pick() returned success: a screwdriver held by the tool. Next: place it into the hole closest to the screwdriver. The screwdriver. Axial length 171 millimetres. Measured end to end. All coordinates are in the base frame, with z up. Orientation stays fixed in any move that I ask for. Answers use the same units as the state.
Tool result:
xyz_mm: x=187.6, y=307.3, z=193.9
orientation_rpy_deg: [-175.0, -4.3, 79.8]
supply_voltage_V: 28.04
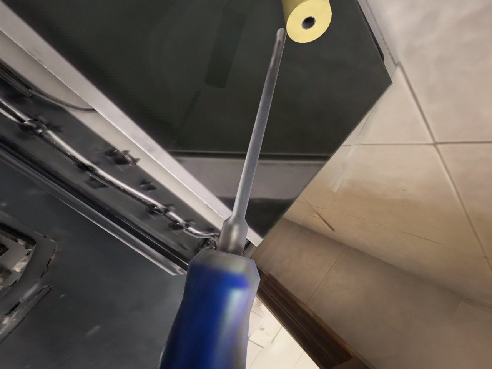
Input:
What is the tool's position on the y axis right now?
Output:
307.3
